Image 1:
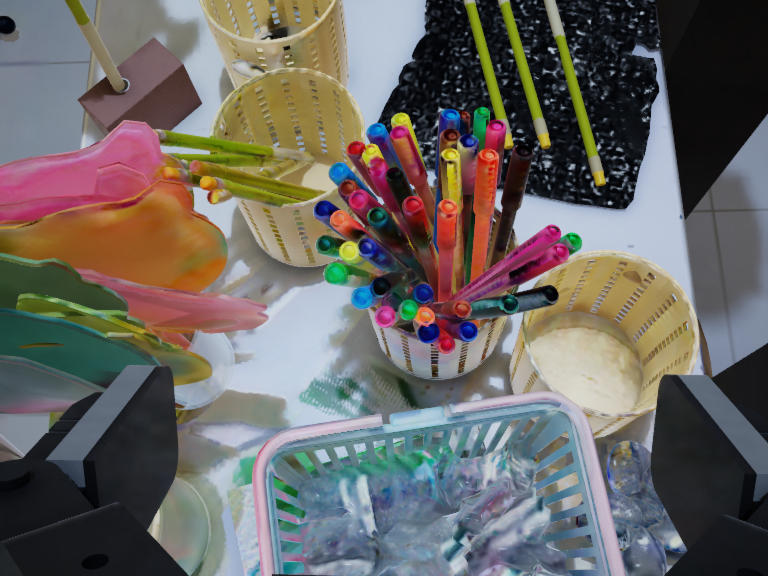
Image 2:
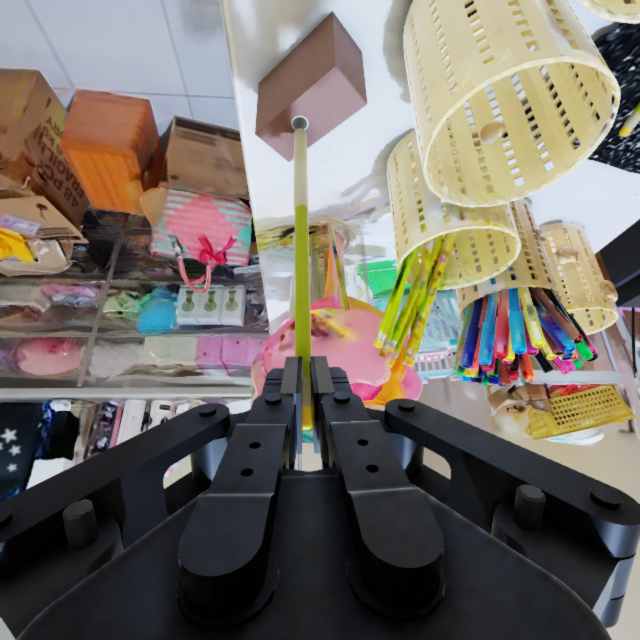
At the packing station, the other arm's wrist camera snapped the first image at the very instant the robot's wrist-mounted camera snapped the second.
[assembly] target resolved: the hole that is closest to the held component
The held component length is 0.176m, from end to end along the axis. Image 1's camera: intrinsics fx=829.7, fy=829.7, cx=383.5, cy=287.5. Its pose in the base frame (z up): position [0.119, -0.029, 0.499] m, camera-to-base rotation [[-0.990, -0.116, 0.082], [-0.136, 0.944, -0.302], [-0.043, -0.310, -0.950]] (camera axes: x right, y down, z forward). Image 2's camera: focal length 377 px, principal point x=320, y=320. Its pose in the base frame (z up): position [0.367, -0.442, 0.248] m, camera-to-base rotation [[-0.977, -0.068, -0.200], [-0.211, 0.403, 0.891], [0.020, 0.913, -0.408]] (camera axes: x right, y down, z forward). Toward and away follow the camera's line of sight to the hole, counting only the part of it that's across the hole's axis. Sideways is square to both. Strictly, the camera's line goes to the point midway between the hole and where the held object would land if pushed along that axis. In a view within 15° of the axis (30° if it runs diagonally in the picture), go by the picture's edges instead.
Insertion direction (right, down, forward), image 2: [-0.02, -0.91, 0.41]
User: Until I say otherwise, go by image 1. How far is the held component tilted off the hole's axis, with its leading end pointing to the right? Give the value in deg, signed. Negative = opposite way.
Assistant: -3
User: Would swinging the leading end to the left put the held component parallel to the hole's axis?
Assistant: No
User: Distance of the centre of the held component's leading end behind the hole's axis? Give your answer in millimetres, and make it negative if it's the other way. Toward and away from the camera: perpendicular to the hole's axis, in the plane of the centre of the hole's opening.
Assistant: -2.9
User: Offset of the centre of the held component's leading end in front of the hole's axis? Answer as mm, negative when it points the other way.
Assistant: 2.9
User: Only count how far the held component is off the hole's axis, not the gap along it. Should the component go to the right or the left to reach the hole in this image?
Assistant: The right
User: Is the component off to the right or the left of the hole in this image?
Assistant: The left
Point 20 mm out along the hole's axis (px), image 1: x=110, y=67
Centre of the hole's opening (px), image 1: x=121, y=85
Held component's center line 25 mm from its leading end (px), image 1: x=106, y=62
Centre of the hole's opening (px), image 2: x=299, y=123
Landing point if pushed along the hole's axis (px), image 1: x=121, y=90
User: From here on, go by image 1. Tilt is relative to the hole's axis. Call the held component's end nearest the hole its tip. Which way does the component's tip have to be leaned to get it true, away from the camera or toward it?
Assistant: Away
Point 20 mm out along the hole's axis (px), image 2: x=299, y=148
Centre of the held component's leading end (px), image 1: x=119, y=87
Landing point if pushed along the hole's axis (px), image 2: x=300, y=128
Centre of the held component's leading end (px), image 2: x=300, y=132
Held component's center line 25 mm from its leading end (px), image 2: x=300, y=160
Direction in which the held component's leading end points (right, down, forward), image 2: [-0.03, -0.88, 0.47]
